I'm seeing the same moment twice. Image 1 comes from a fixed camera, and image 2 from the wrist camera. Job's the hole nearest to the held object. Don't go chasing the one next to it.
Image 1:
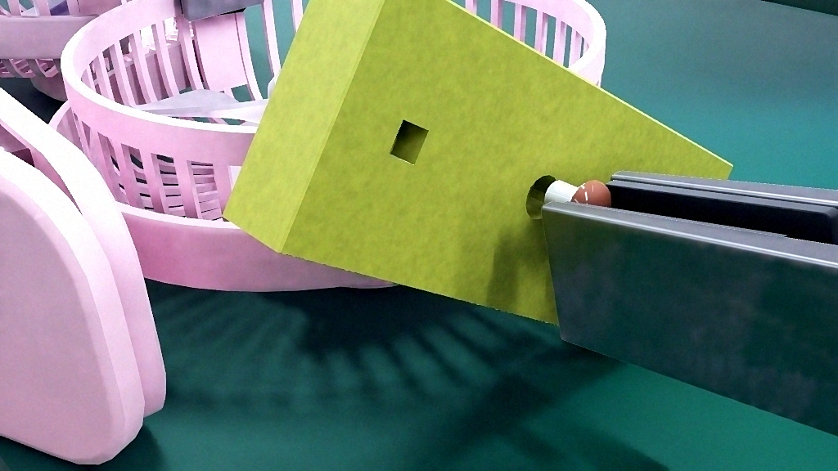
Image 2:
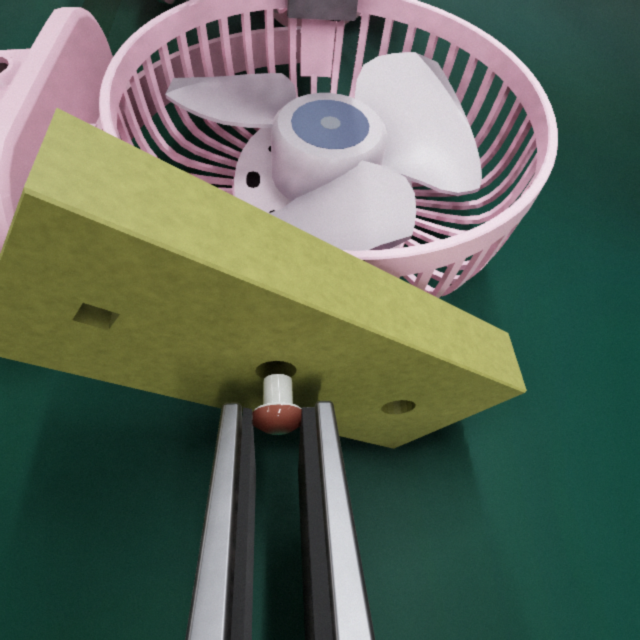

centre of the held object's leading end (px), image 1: (555, 195)
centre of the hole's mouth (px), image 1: (542, 197)
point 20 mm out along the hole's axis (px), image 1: (613, 228)
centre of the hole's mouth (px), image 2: (276, 370)
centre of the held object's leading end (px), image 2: (277, 380)
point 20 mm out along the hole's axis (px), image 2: (276, 450)
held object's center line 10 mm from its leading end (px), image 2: (278, 419)
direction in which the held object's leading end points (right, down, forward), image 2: [-0.06, -0.83, 0.56]
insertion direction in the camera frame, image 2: [-0.06, -0.83, 0.56]
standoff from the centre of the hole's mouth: 3 mm
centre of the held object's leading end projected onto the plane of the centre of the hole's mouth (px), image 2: (277, 367)
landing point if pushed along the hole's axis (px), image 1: (543, 190)
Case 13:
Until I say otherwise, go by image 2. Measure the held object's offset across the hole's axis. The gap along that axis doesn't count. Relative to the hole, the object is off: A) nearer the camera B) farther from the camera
A
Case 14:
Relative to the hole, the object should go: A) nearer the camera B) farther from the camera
B
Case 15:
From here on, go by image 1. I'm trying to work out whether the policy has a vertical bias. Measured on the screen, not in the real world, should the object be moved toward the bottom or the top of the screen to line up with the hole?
Bottom
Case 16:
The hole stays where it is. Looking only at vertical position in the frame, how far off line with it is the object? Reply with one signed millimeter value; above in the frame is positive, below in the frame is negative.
+1 mm
